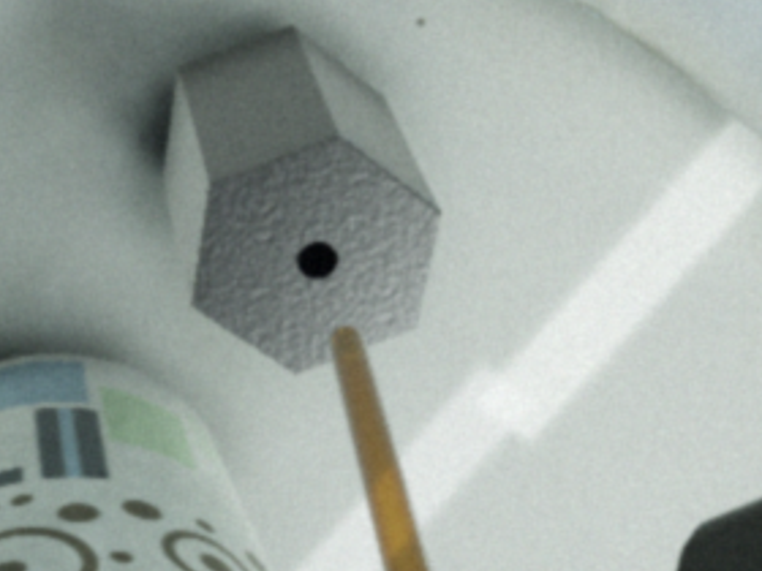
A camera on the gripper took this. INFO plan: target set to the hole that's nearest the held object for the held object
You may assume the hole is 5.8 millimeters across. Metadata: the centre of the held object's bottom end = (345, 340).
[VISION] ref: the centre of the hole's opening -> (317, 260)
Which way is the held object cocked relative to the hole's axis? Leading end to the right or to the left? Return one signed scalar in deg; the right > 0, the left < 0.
2
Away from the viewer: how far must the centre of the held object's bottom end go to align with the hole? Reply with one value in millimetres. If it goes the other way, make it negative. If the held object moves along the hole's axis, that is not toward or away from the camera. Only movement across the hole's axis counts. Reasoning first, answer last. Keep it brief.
Leading end at (345, 340), hole at (317, 260)
Gap along the axis ≈ 29.1 mm
Pushed straight in, it lands at (311, 244)
Its miss has a component of 17.4 px toward the viewer
Scale that way ≈ 6.4 px/mm
Offset = 17.4 / 6.4 = 2.7 mm
So: 2.7
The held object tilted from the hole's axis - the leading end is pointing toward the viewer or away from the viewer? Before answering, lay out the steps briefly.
If it were straight, the held object would be seen about 30° from end-on
It's seen about 23° from end-on
Its back end leans 30 - 23 = 7° toward the viewer, so its leading end points away from the viewer
So: Away
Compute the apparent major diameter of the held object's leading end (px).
37 px
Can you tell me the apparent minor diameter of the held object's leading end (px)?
34 px
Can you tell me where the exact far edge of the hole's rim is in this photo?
(323, 278)
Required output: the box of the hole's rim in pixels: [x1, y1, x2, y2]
[297, 242, 337, 278]
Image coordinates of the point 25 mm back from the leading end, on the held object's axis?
(367, 420)
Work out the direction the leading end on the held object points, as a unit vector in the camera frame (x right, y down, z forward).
[-0.26, -0.46, 0.85]
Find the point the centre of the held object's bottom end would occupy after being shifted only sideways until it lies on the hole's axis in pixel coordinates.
(351, 358)
